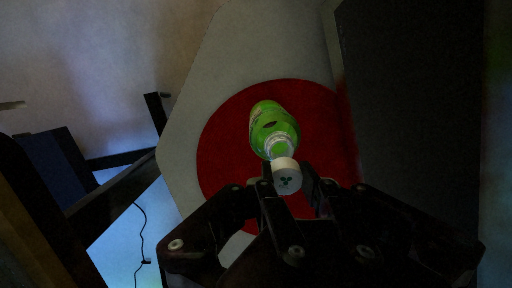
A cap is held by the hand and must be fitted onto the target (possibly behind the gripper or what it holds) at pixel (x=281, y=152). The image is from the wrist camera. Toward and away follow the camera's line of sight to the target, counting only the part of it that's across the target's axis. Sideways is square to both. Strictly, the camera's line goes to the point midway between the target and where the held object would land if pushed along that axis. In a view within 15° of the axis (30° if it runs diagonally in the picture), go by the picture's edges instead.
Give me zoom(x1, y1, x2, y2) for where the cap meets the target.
zoom(240, 120, 340, 220)
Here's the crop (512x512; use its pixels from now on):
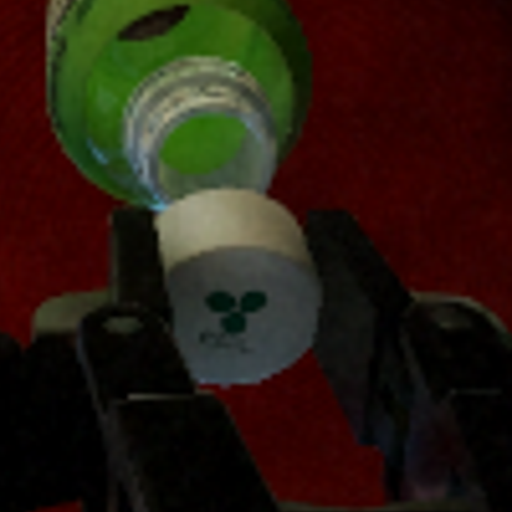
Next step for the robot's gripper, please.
Swing the cap's tail end 3.5° right and 9.3° closer to the camera, pivoting on its leading end. Move the cap 4.5 mm right and 9.1 mm closer to the camera. Then push it straight on.
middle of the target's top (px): x=211, y=164
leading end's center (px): x=220, y=256
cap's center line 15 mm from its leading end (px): x=233, y=310
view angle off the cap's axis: 36.6°
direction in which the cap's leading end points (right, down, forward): [-0.02, -0.47, 0.88]
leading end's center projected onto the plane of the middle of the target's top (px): x=204, y=213
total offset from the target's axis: 10.1 mm
